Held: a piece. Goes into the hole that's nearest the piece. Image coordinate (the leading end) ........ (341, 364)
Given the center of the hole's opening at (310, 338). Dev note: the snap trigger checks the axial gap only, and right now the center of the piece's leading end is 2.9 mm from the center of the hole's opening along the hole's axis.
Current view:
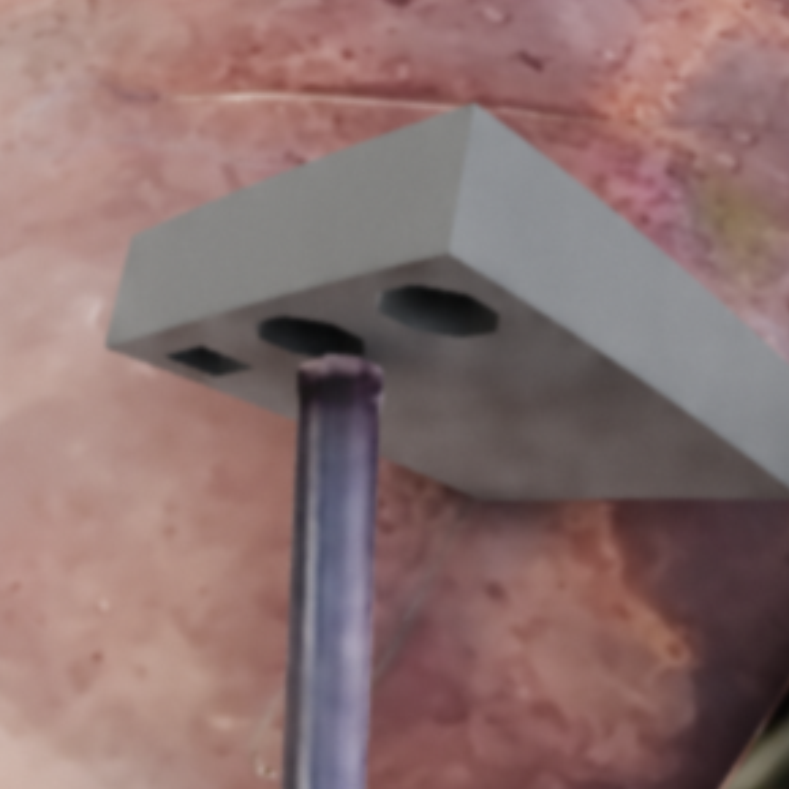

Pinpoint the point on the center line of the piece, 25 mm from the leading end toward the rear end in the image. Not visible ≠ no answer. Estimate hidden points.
(334, 531)
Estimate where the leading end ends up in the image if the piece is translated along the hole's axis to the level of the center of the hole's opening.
(344, 346)
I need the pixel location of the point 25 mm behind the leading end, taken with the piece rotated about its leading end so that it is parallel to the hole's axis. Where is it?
(309, 528)
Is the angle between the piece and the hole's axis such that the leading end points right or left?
left
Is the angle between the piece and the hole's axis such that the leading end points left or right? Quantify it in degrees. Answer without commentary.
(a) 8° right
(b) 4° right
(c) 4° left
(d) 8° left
d
